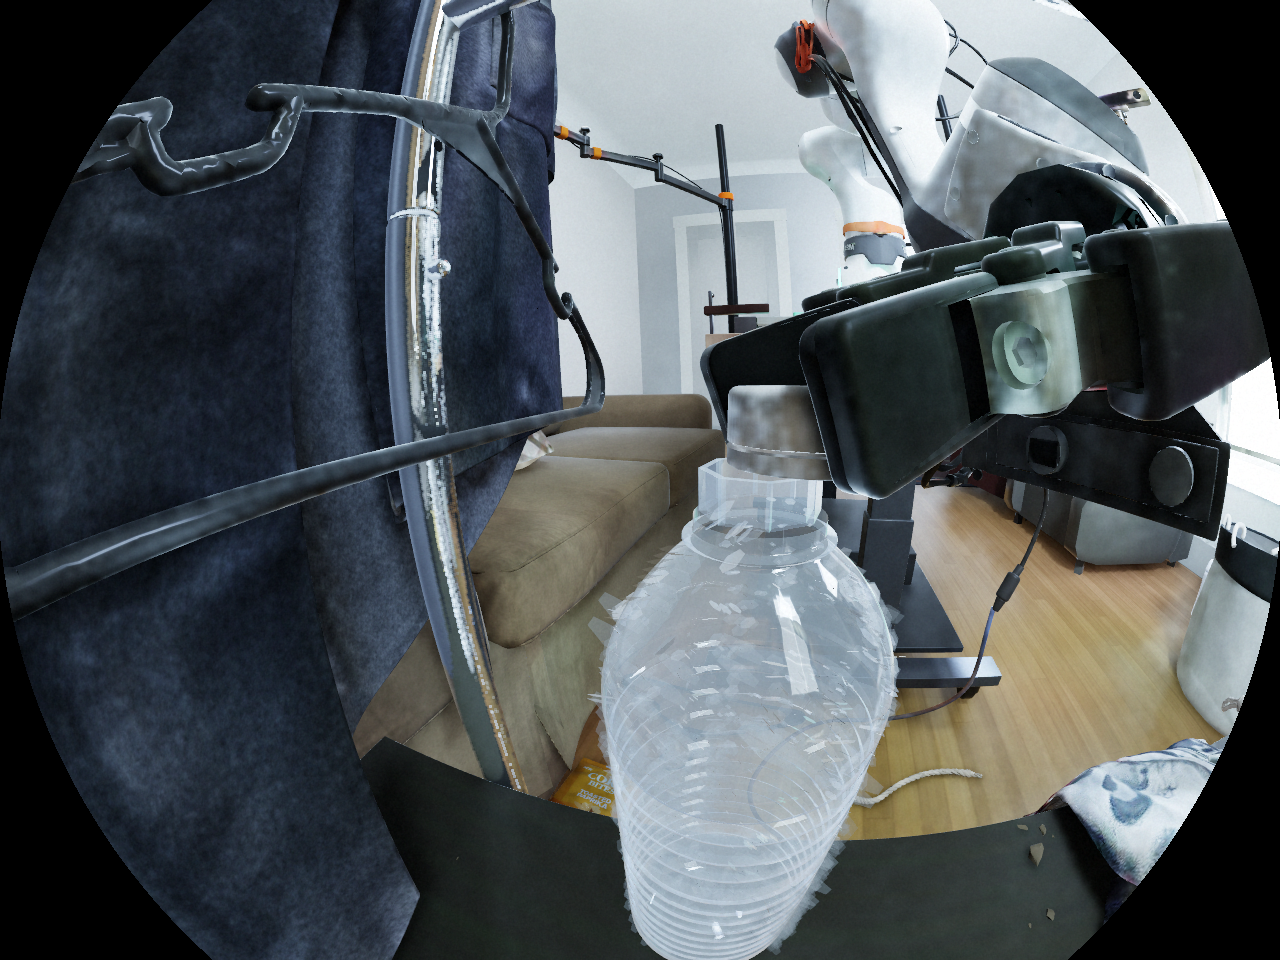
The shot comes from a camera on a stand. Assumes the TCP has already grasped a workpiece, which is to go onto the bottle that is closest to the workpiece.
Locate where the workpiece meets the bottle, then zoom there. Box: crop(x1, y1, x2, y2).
crop(630, 320, 1020, 710)
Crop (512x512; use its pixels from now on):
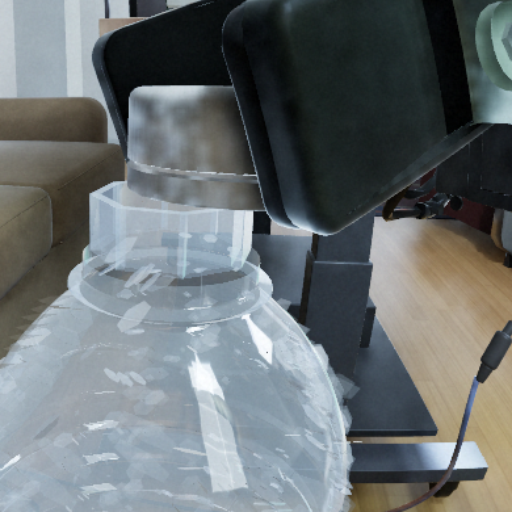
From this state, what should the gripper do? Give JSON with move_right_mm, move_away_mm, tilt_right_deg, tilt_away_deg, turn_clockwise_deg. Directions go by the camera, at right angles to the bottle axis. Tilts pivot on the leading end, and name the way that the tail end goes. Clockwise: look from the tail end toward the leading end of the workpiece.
{"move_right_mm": -9.1, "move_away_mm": 9.2, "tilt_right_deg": 1, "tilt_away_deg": -2, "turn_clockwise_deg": 0}
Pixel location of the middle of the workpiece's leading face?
(243, 187)
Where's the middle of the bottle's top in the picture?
(173, 193)
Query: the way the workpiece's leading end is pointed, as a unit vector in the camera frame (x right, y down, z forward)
[0.04, 0.98, 0.20]
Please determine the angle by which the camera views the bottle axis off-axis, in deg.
78
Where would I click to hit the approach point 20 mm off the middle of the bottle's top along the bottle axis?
(173, 46)
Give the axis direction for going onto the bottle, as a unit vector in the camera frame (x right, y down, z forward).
[0.04, 0.97, 0.24]
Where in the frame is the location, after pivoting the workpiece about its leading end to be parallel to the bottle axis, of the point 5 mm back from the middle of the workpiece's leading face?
(245, 145)
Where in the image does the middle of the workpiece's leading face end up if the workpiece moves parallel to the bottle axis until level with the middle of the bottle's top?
(242, 212)
